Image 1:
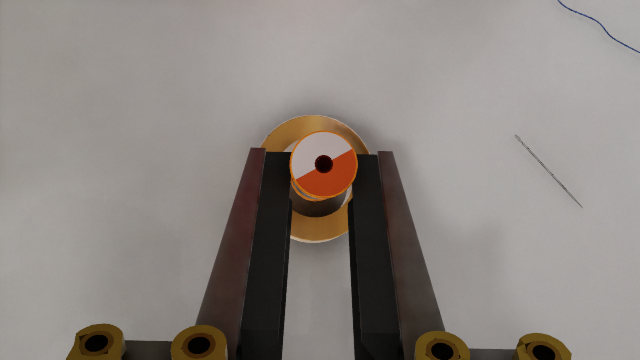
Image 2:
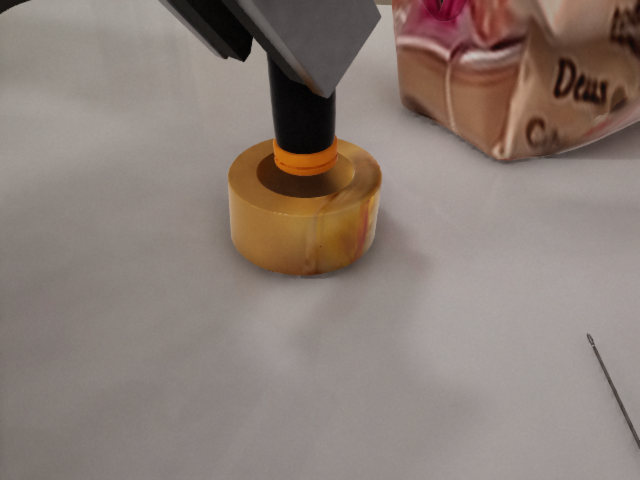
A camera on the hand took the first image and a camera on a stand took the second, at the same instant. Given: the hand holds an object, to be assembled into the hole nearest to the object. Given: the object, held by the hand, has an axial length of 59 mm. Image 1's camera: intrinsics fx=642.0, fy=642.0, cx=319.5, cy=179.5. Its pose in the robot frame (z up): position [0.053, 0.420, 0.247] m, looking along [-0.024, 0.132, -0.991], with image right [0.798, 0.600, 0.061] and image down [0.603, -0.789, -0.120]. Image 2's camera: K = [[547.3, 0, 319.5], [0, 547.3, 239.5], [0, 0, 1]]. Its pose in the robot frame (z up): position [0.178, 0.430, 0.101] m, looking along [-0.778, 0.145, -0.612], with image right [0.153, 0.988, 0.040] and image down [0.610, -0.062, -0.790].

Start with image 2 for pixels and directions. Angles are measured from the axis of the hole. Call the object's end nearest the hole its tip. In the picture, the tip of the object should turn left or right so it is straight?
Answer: left

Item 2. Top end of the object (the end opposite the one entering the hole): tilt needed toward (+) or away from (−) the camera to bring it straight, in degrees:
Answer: -2.4°

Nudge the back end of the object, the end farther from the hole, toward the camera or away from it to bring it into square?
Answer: Away from it
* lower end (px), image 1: x=315, y=175
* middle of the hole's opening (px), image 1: x=314, y=177
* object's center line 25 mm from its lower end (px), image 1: x=318, y=171
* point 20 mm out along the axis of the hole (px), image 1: x=317, y=169
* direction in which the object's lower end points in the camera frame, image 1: [-0.04, 0.05, 1.00]
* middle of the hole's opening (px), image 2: x=305, y=170
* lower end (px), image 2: x=306, y=159
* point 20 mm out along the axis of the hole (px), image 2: x=307, y=104
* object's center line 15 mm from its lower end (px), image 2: x=303, y=109
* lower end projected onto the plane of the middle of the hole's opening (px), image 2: x=305, y=171
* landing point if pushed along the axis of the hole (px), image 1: x=314, y=177
